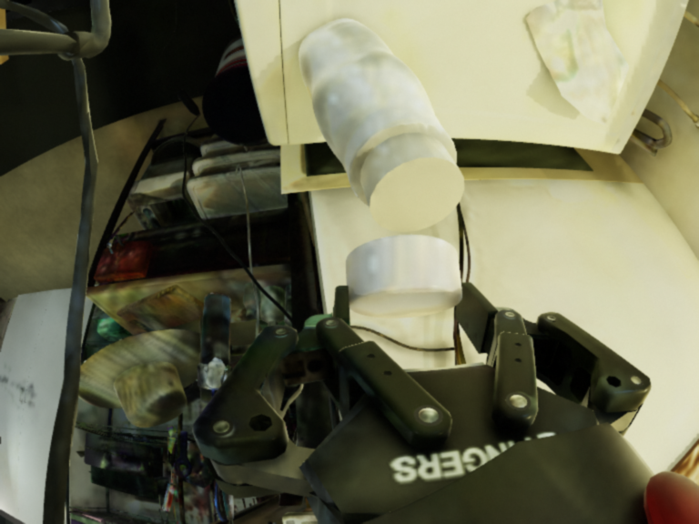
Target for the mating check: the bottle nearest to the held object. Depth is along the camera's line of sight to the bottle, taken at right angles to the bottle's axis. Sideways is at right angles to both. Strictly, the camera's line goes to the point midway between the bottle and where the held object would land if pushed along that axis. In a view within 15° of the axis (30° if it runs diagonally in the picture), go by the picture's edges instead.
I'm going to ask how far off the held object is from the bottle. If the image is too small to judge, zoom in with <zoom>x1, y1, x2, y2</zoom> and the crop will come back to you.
<zoom>300, 120, 510, 330</zoom>
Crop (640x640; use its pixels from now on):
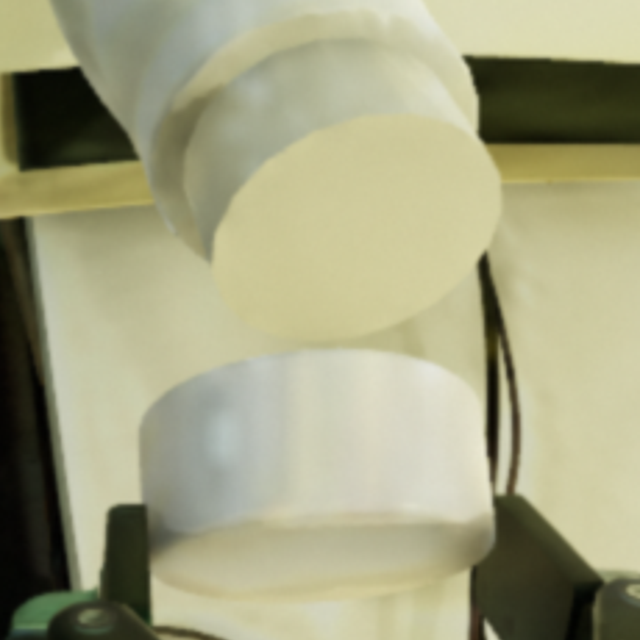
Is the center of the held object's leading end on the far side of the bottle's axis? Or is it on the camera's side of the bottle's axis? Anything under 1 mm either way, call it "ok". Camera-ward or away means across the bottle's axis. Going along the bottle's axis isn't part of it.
Far side
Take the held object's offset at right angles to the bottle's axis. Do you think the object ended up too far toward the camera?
No
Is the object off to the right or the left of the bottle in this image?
The left
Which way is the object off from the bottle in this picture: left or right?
left
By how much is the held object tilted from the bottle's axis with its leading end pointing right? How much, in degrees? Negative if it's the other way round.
13.8
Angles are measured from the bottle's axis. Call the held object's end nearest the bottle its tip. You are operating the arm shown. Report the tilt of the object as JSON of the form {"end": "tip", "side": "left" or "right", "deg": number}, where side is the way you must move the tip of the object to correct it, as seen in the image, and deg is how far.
{"end": "tip", "side": "left", "deg": 13.8}
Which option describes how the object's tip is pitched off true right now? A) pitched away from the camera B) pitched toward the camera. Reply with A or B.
B
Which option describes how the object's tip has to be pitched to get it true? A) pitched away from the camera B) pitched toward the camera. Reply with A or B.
A
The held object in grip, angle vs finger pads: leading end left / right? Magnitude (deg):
Right, 0.5°
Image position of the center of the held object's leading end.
[309, 424]
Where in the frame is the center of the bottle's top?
[363, 238]
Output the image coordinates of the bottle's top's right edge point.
[503, 182]
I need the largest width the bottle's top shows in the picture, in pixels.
305 px
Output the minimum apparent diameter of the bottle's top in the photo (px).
208 px
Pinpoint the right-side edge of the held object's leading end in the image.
[479, 398]
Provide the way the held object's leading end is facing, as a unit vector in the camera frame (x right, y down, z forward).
[-0.01, -0.92, 0.39]
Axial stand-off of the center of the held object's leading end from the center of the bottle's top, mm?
22 mm
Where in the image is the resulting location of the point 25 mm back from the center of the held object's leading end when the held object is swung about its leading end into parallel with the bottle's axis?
[349, 542]
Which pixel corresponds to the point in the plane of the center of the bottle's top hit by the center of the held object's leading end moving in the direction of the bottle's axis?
[278, 334]
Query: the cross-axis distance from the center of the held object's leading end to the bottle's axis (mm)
27 mm
